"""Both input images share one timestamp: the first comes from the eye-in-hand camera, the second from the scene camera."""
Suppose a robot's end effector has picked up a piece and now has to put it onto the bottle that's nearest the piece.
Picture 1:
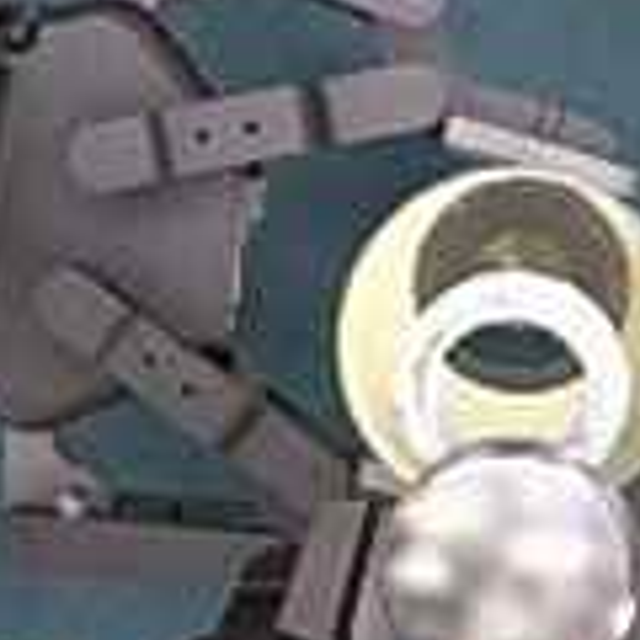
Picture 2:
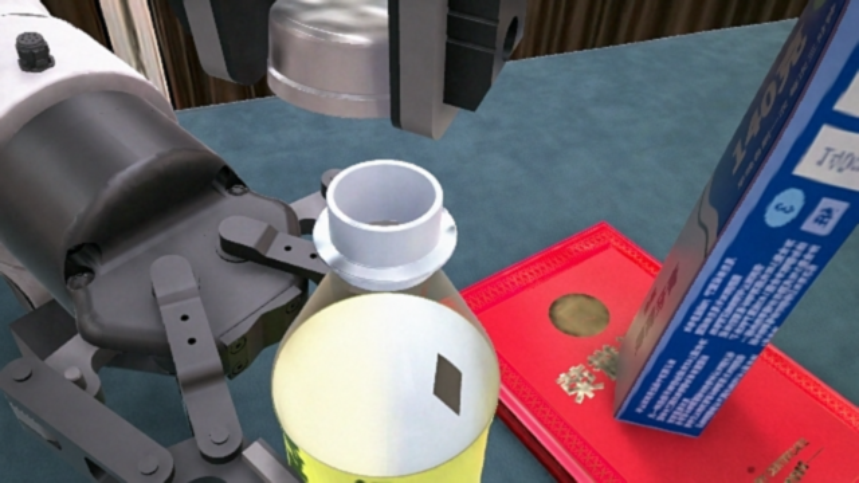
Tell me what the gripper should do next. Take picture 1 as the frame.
Tilt the piece's rear end 9.2 degrees down in the image, pivoting on its leading end. Shift the piece 12.7 mm up in the image. Then slide it straight on.
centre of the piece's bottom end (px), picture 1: (511, 562)
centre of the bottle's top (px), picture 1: (510, 402)
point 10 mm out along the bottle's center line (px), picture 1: (510, 415)
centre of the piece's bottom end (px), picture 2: (352, 84)
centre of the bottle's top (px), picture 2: (384, 192)
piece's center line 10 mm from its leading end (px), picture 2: (355, 25)
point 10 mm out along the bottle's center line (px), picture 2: (384, 153)
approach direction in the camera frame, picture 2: [-0.04, 0.74, 0.67]
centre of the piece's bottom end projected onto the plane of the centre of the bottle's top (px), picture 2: (357, 227)
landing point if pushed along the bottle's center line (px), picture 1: (512, 497)
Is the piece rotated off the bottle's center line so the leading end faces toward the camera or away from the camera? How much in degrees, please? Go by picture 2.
8.0 degrees toward
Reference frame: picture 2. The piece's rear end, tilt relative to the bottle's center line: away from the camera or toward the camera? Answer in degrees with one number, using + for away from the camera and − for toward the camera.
8.0
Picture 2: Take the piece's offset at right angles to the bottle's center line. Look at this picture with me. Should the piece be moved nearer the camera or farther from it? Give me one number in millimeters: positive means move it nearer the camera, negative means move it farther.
-11.3 mm
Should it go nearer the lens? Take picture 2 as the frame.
No
